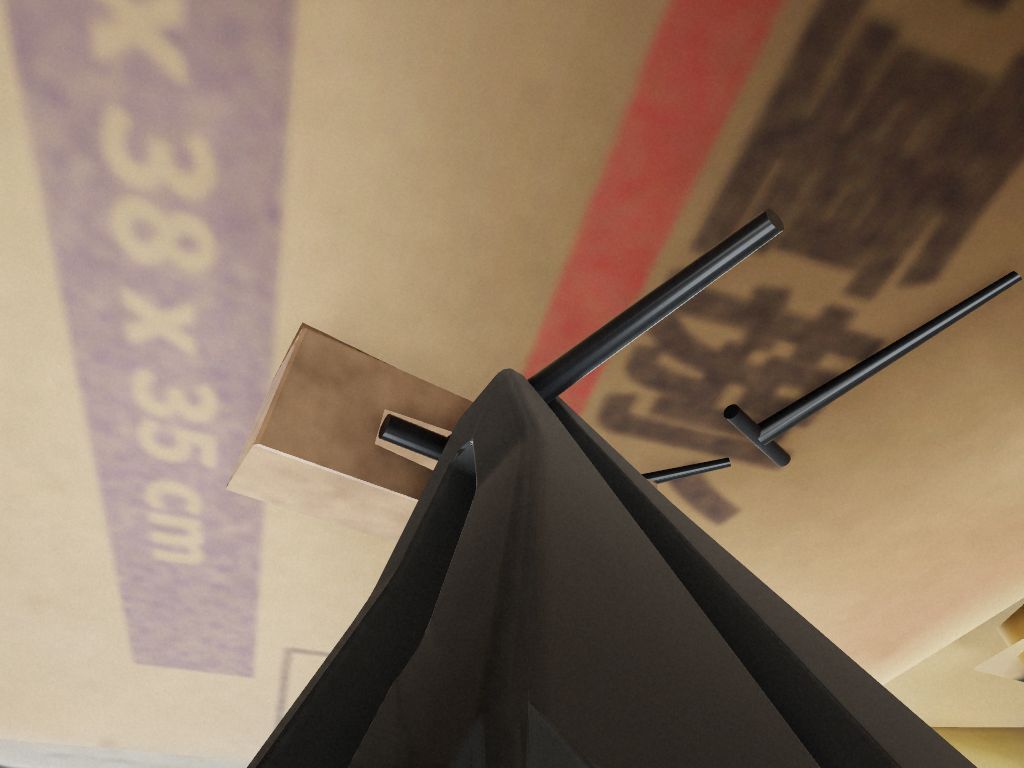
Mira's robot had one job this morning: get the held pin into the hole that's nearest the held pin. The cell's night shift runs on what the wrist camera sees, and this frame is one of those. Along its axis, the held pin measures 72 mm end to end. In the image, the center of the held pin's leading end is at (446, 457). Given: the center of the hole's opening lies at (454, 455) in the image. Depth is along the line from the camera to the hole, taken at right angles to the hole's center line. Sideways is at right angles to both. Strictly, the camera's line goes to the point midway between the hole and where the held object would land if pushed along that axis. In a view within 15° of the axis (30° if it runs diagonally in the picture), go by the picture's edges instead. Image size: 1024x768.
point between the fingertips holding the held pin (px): (506, 407)
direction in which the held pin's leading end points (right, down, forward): [-0.54, 0.42, 0.73]

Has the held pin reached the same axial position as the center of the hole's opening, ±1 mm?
yes
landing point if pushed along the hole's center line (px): (445, 458)

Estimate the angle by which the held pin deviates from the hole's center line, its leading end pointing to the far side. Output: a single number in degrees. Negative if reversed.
0

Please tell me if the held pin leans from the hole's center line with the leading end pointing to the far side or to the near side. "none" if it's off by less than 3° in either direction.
none

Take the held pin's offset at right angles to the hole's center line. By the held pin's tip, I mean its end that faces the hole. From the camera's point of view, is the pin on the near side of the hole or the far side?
The near side.

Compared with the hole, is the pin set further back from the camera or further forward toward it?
Further forward
